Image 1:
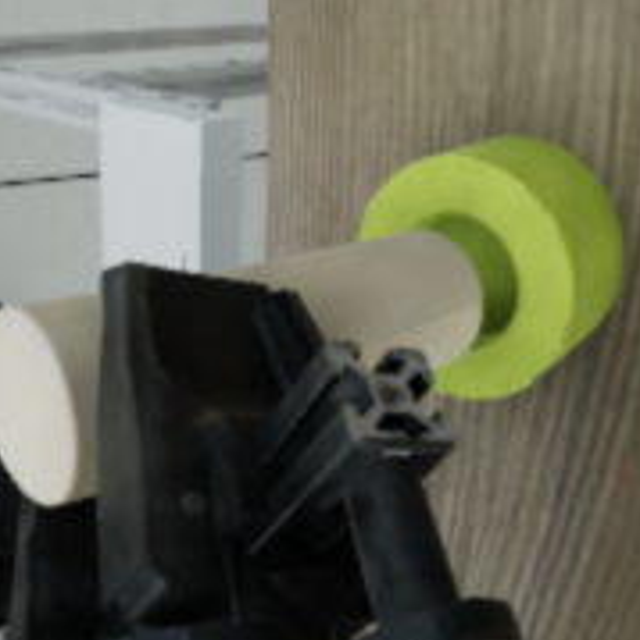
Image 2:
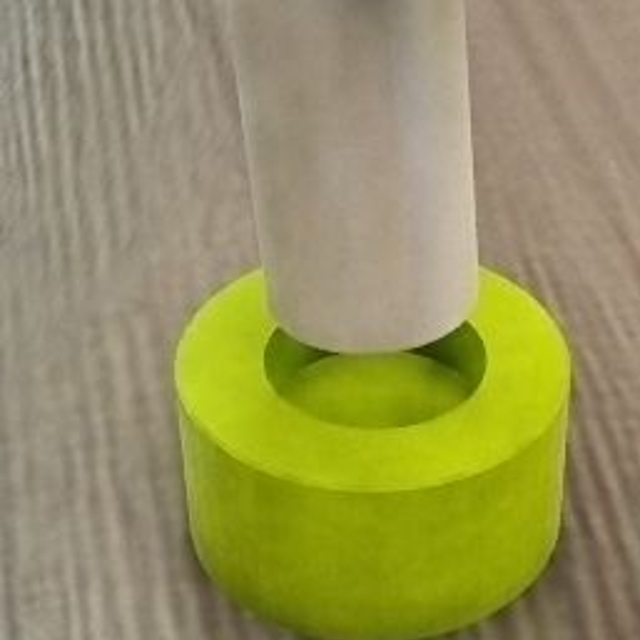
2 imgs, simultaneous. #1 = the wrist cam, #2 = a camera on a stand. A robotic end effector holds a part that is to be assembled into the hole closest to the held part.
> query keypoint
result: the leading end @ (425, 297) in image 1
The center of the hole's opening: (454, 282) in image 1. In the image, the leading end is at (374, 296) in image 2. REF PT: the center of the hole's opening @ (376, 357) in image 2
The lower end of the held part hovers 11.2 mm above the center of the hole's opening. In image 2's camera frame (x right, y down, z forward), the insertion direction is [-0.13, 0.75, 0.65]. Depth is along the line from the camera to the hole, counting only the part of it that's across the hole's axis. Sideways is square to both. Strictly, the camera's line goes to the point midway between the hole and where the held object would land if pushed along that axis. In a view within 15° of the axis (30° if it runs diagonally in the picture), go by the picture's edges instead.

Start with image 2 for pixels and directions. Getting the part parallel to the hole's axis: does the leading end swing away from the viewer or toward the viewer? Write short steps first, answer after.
If it were straight, the part would be seen about 53° from end-on
It's seen about 56° from end-on
Its back end leans 56 - 53 = 3° away from the viewer, so its leading end points toward the viewer
So: Away
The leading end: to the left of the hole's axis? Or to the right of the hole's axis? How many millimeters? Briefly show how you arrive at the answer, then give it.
Leading end at (374, 296), hole at (376, 357)
Gap along the axis ≈ 11.2 mm
Pushed straight in, it lands at (375, 358)
Its miss has a component of 1.4 px to the left
Scale that way ≈ 7.08 px/mm
Offset = 1.4 / 7.08 = 0.2 mm
So: Left, 0.2 mm
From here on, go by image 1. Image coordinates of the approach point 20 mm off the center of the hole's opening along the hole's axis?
(401, 309)
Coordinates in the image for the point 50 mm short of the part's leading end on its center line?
(242, 354)
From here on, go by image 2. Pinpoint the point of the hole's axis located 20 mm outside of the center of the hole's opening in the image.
(375, 243)
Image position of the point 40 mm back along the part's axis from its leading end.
(349, 34)
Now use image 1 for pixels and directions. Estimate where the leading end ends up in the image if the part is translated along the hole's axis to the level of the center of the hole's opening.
(453, 283)
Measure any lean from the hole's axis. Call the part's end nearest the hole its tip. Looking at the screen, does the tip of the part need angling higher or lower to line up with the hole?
Higher
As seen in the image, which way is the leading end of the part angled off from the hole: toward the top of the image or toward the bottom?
bottom
